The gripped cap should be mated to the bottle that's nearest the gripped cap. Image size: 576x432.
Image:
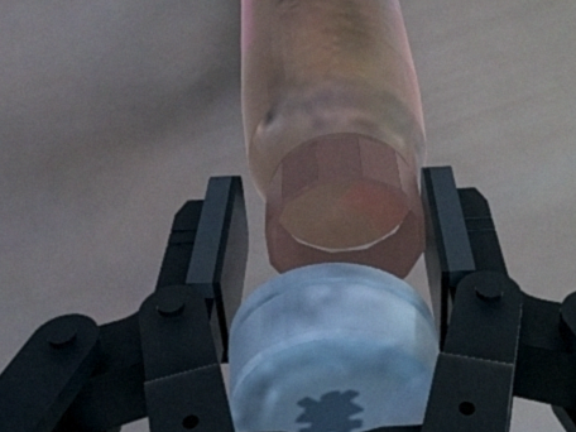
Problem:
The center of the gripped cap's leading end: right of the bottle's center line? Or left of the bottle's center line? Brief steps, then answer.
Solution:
Leading end at (333, 339), bottle at (346, 240)
Gap along the axis ≈ 20.6 mm
Pushed straight on, it lands at (330, 266)
Its miss has a component of 17.2 px left
Scale that way ≈ 4.61 px/mm
Offset = 17.2 / 4.61 = 3.7 mm
Final answer: Left
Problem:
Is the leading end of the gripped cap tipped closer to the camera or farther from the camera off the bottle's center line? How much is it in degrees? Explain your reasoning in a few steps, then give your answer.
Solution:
If it were straight, the gripped cap would be seen about 47° from end-on
It's seen about 48° from end-on
Its rear end leans 48 - 47 = 1° farther from the camera, so its leading end points closer to the camera
Final answer: Closer, 1 deg
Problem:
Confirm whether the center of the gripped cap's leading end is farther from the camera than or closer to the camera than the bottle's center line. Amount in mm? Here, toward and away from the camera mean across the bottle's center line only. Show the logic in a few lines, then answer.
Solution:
Leading end at (333, 339), bottle at (346, 240)
Gap along the axis ≈ 20.6 mm
Pushed straight on, it lands at (330, 266)
Its miss has a component of 25.2 px farther from the camera
Scale that way ≈ 3.49 px/mm
Offset = 25.2 / 3.49 = 7.2 mm
Final answer: Farther, 7.2 mm
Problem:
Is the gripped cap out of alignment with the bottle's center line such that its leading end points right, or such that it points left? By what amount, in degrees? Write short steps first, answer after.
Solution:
Leading end at (333, 339)
10 mm back along its center line: (334, 380)
If it were straight, that would be at (334, 380)
The difference has a component of 0.2 px left
At about 5.33 px/mm, that's 0.2 / 5.33 = 0.0 mm
Its rear end leans asin(0.0 / 10) = 0° that way
Final answer: 0 deg
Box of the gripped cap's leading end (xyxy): [229, 262, 435, 407]
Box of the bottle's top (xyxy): [264, 175, 425, 299]
